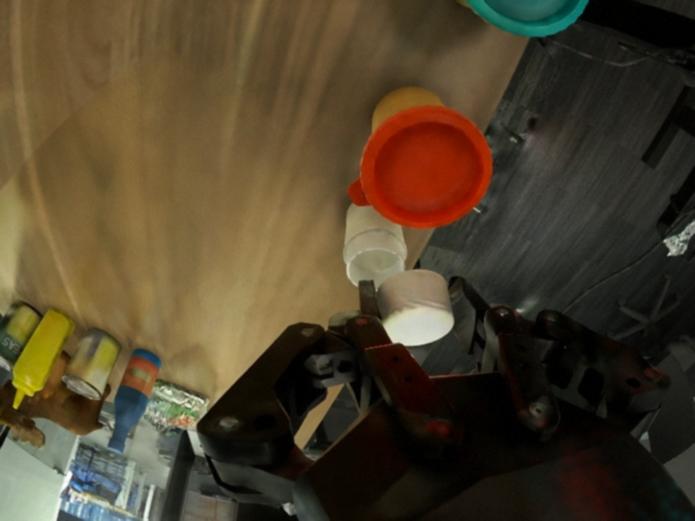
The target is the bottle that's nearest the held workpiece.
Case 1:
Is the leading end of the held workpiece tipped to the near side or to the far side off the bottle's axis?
Near side
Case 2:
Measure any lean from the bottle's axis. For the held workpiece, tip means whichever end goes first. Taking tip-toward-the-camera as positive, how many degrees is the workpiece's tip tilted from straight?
7.6 degrees
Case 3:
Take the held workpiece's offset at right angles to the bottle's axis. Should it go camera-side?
No.
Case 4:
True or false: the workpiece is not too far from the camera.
True
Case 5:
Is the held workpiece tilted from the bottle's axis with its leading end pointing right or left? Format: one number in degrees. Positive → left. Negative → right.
2.2
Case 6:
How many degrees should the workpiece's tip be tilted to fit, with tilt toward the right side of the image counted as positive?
2.2°
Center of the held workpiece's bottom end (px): (411, 292)
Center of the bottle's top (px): (376, 270)
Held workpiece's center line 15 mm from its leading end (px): (416, 319)
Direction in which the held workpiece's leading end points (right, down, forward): [-0.03, -0.76, 0.65]
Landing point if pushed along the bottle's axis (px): (408, 265)
